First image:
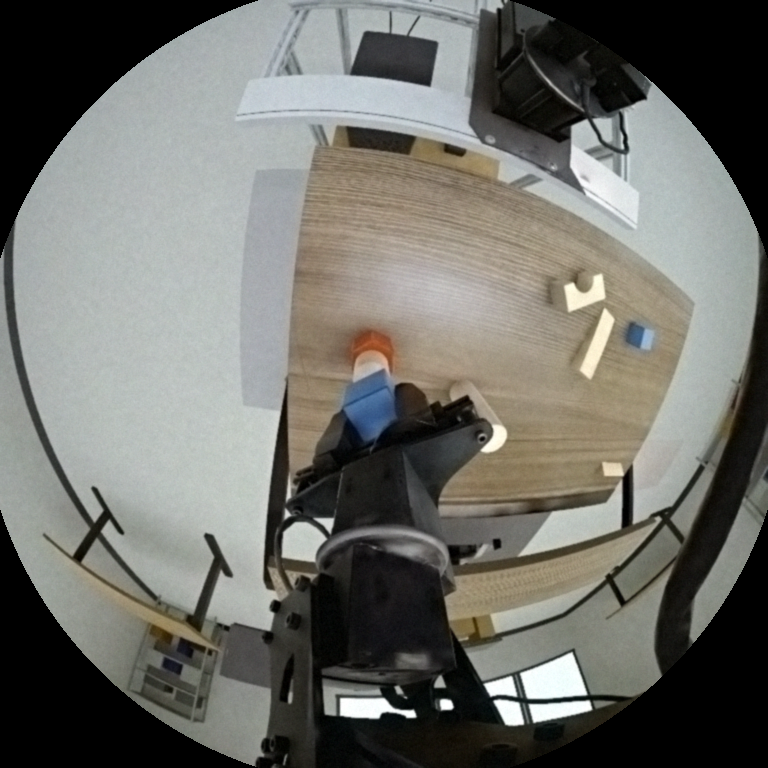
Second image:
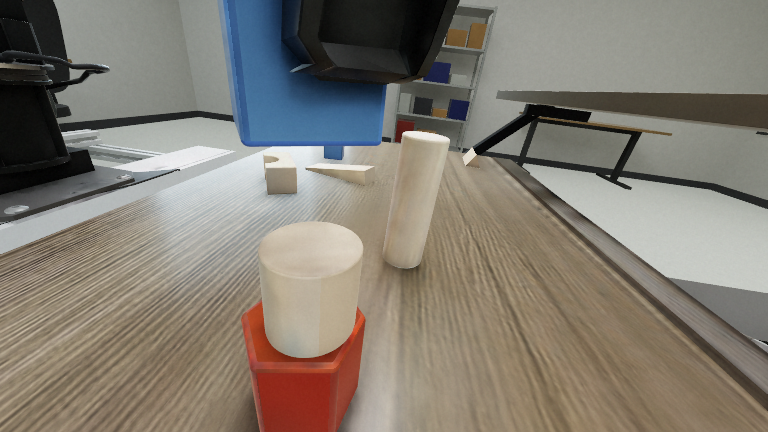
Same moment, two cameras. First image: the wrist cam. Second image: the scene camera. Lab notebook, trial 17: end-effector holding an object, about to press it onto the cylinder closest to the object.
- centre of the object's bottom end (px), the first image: [374, 394]
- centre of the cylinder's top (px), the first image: [371, 380]
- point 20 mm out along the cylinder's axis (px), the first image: [371, 391]
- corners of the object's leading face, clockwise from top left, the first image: [344, 386], [384, 367], [403, 401], [364, 419]
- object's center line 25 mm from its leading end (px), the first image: [375, 412]
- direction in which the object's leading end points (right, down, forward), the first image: [-0.05, -0.40, 0.92]
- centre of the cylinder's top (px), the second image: [313, 244]
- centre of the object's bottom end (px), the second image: [302, 133]
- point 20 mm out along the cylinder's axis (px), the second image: [313, 177]
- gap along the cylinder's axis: 30 mm
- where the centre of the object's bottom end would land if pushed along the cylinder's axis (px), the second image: [304, 240]
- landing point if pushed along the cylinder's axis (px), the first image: [373, 376]
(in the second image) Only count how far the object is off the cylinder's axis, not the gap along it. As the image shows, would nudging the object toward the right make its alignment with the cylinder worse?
No
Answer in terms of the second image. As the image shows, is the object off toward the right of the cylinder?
No
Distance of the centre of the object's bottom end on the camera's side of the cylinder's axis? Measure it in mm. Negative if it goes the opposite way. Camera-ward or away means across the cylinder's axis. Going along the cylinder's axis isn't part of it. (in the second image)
-2
